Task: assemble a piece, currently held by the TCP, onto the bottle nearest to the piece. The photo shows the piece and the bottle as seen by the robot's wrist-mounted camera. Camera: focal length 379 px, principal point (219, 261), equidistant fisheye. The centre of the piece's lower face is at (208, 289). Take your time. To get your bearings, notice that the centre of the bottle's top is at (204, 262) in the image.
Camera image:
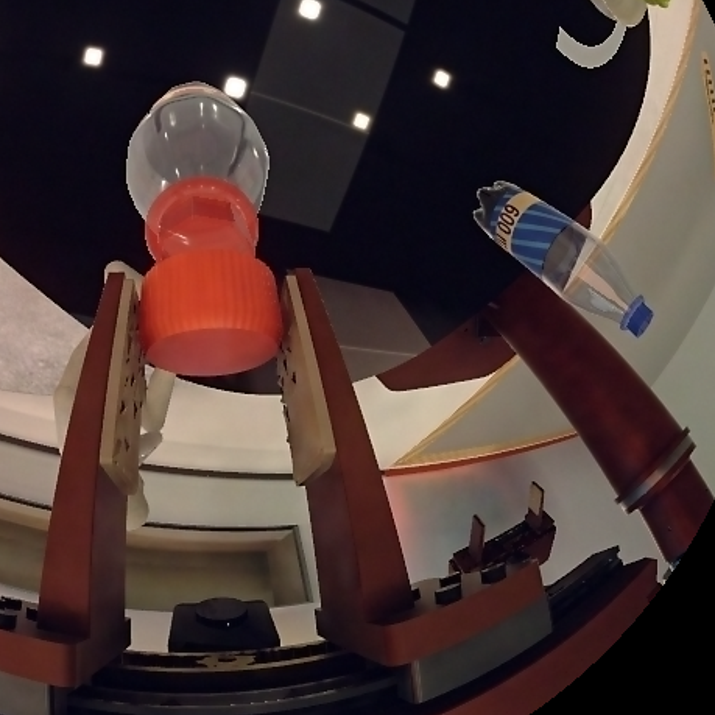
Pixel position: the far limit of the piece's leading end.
(211, 319)

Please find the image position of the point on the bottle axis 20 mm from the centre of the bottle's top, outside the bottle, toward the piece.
(208, 313)

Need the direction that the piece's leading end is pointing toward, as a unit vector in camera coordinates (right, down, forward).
[-0.07, -0.81, 0.58]

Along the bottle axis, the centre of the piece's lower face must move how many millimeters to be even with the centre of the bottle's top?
8 mm

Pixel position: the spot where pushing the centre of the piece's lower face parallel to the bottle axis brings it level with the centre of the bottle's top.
(206, 271)

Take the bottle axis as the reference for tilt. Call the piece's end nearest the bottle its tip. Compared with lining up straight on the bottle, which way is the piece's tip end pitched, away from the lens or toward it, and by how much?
Toward the lens, 25°

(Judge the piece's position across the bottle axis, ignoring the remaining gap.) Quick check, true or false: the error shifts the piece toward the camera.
False

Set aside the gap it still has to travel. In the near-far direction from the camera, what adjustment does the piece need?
Move it nearer the camera.
